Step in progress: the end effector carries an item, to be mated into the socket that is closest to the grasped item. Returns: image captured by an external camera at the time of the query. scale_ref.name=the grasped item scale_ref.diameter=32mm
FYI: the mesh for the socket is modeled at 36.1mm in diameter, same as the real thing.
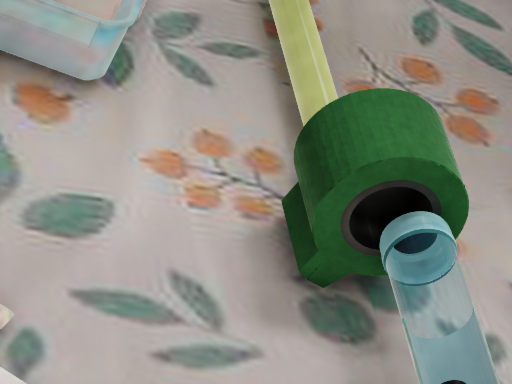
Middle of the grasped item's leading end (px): x=414, y=236
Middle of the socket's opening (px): x=391, y=218
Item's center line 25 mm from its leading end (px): x=426, y=276
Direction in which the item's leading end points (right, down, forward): [-0.15, -0.65, 0.75]
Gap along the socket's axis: 4.1 mm
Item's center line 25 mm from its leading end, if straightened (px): x=426, y=276
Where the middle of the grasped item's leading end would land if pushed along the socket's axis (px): x=412, y=229
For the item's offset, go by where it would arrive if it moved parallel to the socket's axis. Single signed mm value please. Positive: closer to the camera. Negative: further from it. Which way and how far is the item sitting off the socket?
-9.9
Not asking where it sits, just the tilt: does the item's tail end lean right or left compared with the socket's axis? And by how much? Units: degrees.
0 deg
